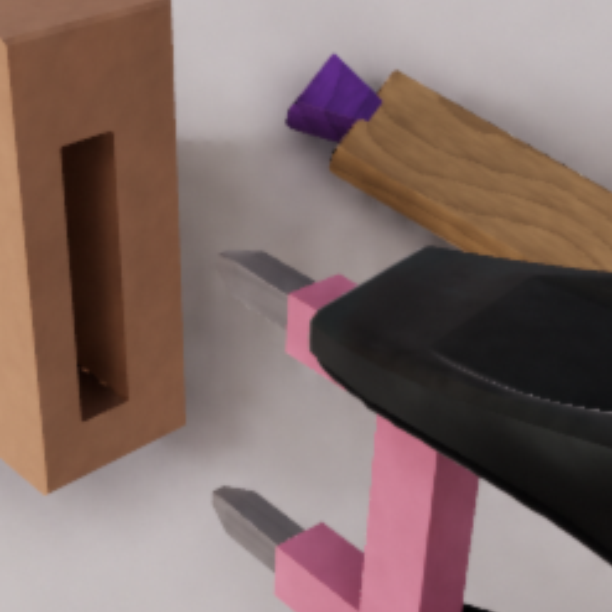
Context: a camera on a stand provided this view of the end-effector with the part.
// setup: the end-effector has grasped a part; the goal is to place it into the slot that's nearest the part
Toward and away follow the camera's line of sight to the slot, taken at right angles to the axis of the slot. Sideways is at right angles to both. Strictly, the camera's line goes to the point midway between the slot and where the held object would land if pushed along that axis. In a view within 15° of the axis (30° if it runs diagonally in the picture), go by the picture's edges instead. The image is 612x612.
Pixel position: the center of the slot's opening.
[96, 282]
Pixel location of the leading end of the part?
[220, 381]
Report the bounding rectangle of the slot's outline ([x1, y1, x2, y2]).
[60, 129, 128, 423]
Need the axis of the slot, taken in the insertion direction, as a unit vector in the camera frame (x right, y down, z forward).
[-0.67, -0.34, 0.66]
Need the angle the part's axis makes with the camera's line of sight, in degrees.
50.0°
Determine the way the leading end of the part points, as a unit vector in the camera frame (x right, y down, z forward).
[-0.65, -0.36, 0.67]
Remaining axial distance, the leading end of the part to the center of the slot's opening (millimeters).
29 mm
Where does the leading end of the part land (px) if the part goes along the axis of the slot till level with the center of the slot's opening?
[89, 298]
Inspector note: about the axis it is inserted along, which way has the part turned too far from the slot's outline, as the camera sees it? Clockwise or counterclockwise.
clockwise
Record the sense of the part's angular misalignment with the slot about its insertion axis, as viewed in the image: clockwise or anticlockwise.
clockwise
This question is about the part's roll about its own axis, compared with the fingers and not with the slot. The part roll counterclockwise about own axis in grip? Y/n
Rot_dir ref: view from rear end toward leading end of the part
no
